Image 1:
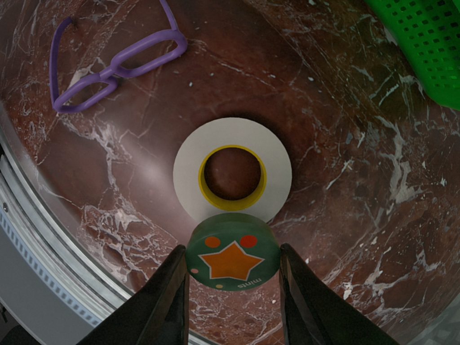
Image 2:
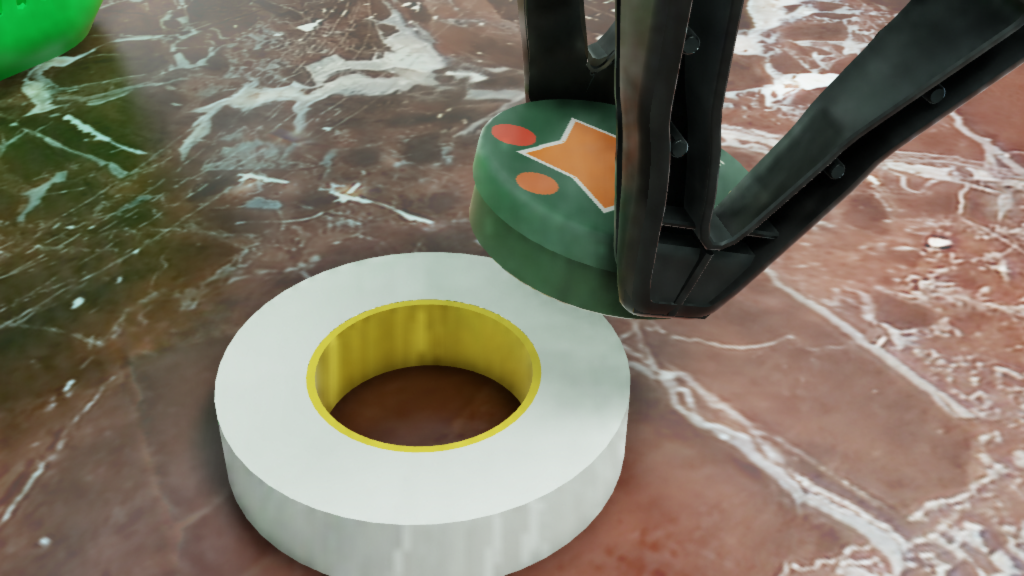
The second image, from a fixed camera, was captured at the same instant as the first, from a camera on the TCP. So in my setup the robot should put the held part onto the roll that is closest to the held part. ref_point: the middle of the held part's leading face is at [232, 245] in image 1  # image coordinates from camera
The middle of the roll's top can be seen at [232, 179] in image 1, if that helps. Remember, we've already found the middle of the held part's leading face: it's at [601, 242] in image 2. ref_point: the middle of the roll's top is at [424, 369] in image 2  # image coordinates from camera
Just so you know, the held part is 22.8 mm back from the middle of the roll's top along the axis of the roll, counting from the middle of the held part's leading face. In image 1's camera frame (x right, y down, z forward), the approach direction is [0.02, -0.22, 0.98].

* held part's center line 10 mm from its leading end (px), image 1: [232, 259]
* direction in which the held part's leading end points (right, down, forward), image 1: [0.00, -0.42, 0.91]
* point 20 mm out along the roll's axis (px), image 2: [420, 277]
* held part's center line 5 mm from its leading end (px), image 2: [609, 217]
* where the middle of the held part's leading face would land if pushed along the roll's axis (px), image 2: [594, 347]
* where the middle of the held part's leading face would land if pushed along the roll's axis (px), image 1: [232, 226]

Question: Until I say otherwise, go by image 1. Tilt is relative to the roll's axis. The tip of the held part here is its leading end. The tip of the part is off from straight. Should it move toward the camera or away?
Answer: away

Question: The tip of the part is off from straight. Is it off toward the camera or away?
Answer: toward

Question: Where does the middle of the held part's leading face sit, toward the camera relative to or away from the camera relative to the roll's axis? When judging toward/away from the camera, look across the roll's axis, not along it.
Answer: away

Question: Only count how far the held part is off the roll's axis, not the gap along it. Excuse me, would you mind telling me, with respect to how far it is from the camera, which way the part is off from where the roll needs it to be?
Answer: Too far from the camera

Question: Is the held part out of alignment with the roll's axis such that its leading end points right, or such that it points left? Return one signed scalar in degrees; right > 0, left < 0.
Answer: -1

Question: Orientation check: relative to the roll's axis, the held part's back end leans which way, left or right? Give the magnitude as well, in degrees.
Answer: 1° right
